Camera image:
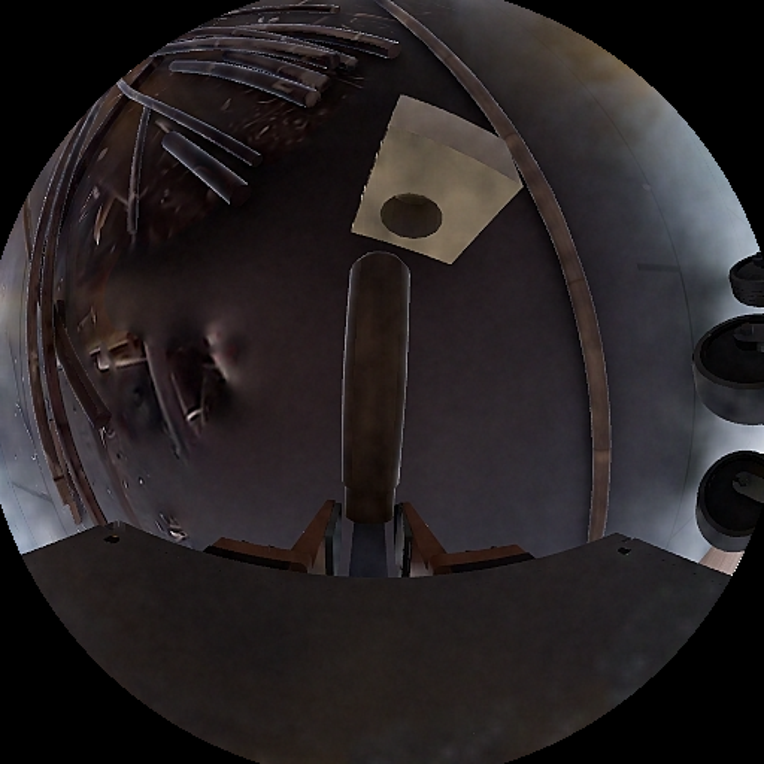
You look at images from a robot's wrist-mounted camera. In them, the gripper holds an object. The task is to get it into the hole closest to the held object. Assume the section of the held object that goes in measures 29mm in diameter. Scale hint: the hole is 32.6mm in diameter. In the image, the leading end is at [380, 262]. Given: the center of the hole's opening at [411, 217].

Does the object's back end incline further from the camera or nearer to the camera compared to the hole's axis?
Further

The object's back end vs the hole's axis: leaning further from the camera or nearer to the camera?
Further

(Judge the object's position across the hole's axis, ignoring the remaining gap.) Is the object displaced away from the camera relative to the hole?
Yes

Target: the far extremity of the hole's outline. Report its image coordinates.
[406, 238]

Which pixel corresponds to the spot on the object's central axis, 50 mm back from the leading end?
[375, 360]

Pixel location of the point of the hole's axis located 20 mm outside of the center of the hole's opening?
[407, 243]

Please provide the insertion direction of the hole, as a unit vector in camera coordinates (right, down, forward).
[0.14, -0.96, 0.26]

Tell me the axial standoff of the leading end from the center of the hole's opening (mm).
25 mm

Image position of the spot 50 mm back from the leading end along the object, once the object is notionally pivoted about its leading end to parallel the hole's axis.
[363, 354]

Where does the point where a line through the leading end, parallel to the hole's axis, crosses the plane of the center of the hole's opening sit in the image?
[387, 228]
